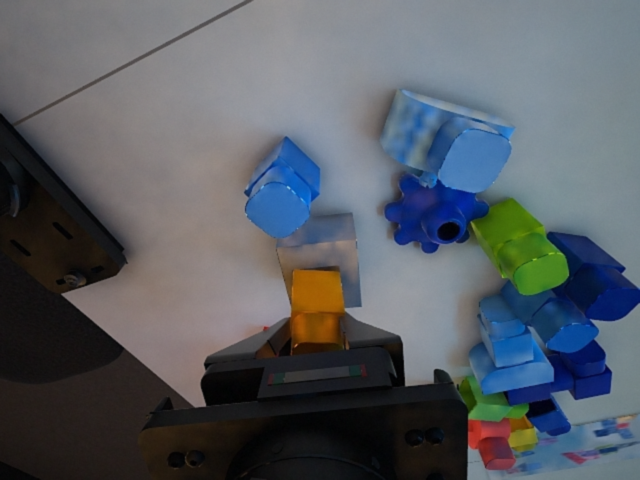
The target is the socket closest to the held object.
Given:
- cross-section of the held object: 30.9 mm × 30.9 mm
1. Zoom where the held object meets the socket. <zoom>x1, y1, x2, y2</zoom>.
<zoom>240, 250, 370, 380</zoom>
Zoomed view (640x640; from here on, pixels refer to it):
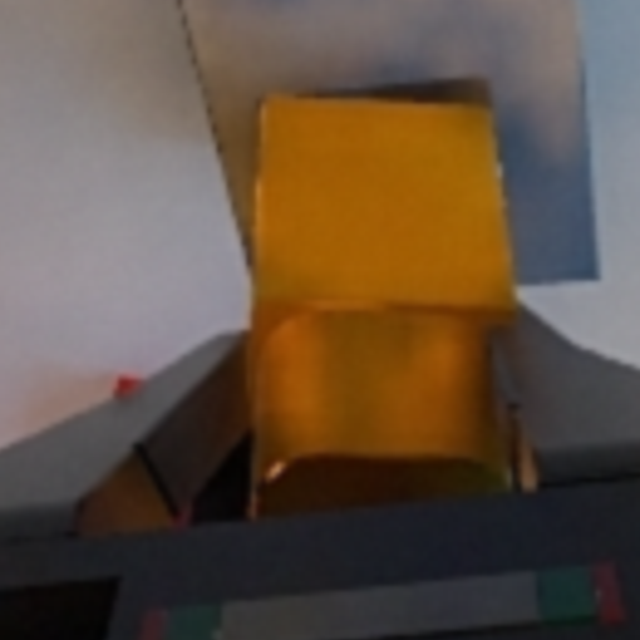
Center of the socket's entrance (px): (386, 173)
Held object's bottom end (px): (369, 186)
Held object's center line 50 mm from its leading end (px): (378, 482)
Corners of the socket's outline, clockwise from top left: (255, 97), (488, 75), (509, 244), (294, 262)
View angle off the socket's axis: 43°
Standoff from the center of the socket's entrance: 2.4 mm
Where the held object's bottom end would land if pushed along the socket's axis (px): (369, 174)
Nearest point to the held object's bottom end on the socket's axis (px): (386, 185)
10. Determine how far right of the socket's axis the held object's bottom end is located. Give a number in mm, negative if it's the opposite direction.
-2.4
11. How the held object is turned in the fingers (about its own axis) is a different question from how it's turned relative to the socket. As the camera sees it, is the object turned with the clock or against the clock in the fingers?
with
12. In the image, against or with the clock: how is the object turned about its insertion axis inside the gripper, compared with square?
with the clock
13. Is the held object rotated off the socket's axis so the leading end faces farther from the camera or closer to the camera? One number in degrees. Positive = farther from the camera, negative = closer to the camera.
2
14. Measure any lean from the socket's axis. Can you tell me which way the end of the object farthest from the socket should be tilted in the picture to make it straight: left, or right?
Left
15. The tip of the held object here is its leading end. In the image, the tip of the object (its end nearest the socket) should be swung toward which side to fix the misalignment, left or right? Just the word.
right
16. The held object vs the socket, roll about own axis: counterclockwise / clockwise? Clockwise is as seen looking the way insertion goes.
Clockwise
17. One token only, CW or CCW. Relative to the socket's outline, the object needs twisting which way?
CCW
